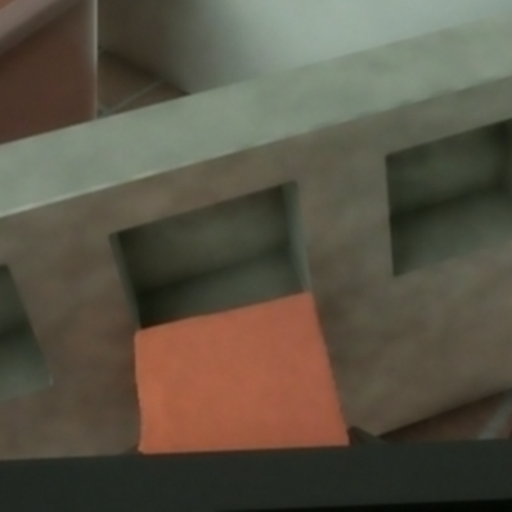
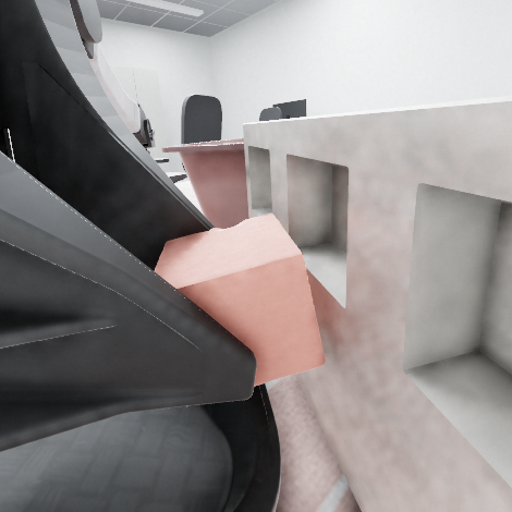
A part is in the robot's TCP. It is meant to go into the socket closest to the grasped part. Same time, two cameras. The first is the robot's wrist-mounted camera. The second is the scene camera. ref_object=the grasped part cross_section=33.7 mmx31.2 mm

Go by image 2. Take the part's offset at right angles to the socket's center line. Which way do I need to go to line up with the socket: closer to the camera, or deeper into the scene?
Closer to the camera.

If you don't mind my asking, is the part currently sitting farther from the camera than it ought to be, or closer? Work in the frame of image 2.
farther

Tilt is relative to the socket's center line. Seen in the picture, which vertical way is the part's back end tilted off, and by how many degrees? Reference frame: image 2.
Down, 6°

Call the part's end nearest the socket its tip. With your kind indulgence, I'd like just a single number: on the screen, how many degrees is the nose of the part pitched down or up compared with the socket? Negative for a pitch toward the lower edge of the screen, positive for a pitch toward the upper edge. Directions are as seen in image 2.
+6°

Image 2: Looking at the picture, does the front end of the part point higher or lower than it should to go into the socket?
higher

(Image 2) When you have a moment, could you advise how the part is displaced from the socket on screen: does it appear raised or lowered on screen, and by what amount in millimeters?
Lowered, 15 mm

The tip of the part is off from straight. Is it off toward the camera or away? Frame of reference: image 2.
toward

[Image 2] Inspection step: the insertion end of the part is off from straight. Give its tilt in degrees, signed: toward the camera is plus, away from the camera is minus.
10°

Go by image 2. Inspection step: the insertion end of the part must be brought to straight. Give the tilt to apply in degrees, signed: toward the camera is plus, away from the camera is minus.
-10°
